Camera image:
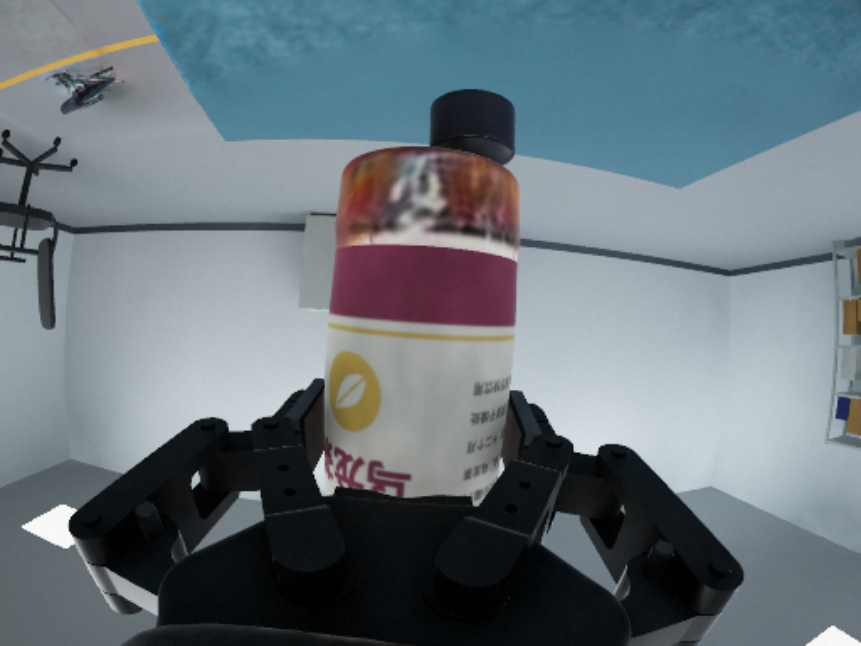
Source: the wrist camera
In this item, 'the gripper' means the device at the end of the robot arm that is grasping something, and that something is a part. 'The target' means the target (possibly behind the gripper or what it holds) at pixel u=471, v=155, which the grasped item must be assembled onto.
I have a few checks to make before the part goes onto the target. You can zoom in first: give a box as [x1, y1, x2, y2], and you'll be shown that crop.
[260, 50, 670, 460]
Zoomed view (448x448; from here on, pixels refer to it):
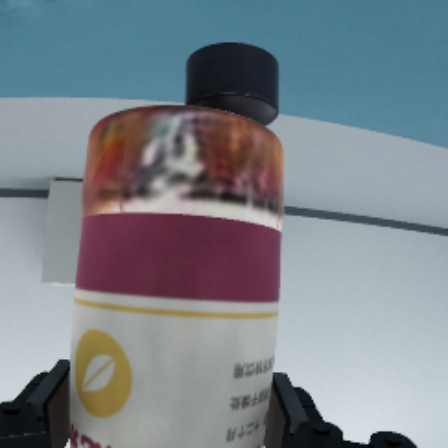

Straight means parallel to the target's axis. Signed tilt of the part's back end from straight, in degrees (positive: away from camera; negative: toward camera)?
+4°

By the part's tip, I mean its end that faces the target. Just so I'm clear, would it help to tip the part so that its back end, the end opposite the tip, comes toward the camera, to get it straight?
Yes

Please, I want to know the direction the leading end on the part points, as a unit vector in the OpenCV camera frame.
[0.07, -1.00, -0.05]

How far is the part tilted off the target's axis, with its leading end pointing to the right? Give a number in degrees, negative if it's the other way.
1

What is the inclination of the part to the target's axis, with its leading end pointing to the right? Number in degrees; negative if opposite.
1

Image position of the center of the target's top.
(231, 115)

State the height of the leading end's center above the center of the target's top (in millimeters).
5.4

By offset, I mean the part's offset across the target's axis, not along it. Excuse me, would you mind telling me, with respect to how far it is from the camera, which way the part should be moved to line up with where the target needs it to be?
Nearer the camera

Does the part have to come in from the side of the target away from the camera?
Yes

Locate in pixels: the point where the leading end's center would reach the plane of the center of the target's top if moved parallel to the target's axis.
(187, 119)

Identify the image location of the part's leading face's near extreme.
(182, 99)

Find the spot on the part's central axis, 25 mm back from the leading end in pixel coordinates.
(181, 208)

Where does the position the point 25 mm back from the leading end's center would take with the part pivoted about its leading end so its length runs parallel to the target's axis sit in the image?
(182, 207)

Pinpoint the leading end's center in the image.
(186, 134)

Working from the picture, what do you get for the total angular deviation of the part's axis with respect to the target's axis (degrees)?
4
